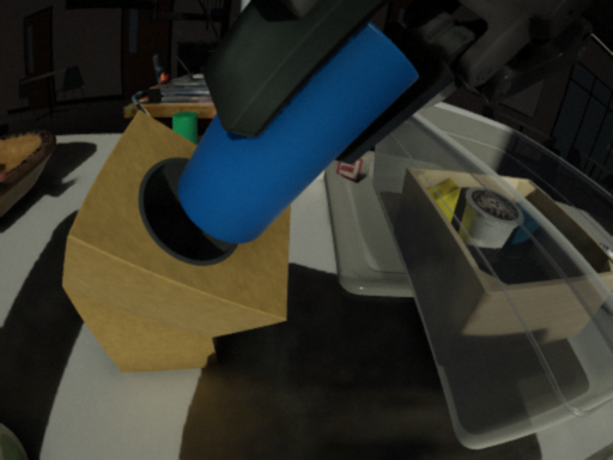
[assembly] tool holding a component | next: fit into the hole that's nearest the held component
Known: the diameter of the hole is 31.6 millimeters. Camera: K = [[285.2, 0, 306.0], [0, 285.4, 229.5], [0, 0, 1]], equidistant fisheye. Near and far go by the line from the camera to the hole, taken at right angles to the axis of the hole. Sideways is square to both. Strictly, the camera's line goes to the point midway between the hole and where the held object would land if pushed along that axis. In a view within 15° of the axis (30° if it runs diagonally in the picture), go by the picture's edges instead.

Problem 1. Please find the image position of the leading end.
(223, 201)

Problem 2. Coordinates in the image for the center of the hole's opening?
(194, 207)

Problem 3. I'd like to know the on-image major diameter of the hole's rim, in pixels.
109 px

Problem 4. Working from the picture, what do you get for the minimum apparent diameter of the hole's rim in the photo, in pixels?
84 px

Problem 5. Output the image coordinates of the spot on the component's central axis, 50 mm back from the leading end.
(338, 63)

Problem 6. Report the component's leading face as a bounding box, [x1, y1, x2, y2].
[176, 165, 264, 244]

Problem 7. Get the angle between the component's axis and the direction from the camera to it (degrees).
50 degrees

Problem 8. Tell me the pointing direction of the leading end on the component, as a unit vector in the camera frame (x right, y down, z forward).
[-0.63, 0.55, 0.55]

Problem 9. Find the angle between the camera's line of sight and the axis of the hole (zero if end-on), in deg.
39 degrees

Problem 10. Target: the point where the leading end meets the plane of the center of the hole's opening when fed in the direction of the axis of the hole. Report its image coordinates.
(216, 207)

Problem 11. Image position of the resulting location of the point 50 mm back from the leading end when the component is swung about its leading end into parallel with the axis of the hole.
(365, 95)

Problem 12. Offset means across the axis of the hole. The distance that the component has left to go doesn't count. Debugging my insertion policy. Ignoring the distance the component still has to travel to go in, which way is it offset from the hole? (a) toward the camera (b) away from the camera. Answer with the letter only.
b
